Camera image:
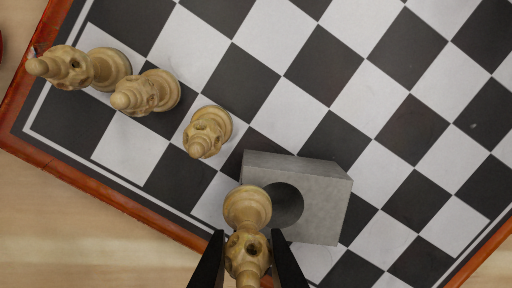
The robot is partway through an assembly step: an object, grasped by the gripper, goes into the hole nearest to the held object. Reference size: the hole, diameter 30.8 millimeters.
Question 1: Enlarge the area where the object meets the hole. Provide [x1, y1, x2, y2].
[140, 78, 350, 288]
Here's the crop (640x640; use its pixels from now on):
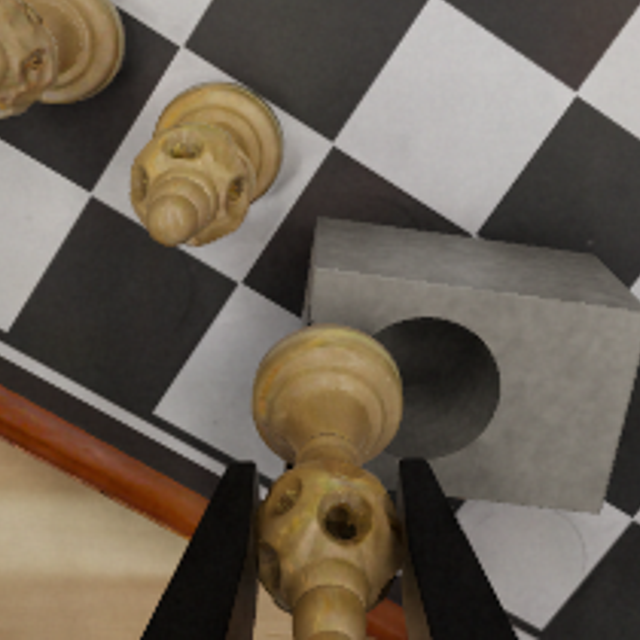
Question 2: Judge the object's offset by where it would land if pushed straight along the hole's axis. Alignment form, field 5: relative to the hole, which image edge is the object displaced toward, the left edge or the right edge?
Left edge
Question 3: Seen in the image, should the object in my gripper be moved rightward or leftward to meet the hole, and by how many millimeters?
Rightward, 18.2 mm
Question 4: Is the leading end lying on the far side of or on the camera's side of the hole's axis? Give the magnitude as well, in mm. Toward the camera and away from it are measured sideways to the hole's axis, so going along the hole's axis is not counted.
Camera's side, 5.7 mm
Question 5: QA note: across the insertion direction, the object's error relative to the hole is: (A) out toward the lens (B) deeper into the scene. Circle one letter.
A
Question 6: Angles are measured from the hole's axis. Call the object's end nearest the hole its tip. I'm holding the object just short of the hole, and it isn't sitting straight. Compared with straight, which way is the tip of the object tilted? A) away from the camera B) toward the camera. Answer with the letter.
B
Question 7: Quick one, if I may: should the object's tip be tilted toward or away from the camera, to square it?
Away
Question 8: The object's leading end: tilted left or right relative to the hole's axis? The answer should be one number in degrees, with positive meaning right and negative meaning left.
1
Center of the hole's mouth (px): (423, 390)
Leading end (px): (327, 384)
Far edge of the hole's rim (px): (430, 459)
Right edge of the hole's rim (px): (500, 380)
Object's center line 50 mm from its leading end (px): (323, 582)
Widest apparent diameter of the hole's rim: 156 px
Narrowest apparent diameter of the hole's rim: 141 px
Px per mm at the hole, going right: 5.1
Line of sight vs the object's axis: 31 degrees
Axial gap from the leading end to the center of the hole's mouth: 3.9 mm
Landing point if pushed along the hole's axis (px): (327, 375)
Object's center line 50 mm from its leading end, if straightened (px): (328, 556)
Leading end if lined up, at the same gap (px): (425, 399)
